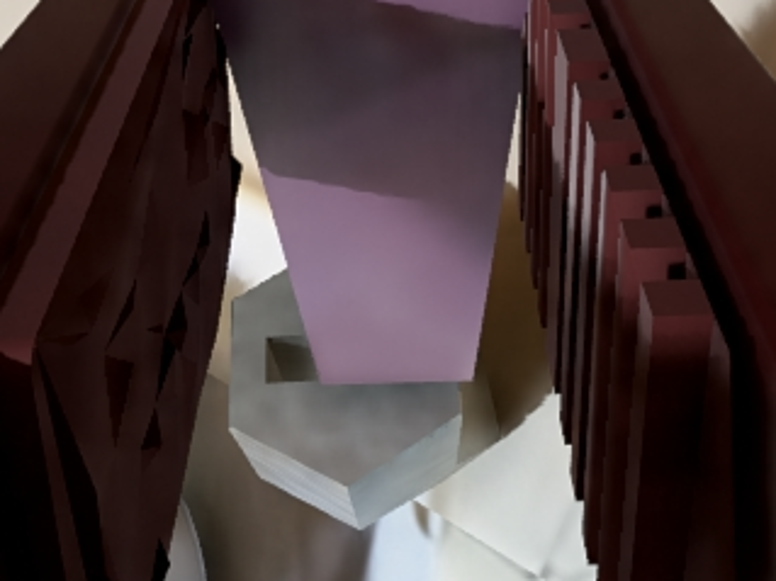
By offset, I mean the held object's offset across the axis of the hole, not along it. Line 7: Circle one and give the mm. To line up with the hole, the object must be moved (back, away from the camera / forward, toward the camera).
Back, away from the camera, 3.0 mm
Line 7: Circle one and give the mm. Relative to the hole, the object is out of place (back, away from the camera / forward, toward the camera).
Forward, toward the camera, 3.0 mm
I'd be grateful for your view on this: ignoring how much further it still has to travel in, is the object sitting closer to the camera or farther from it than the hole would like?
closer
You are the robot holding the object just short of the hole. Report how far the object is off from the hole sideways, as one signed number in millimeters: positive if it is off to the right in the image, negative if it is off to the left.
+6.7 mm
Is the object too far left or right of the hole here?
right
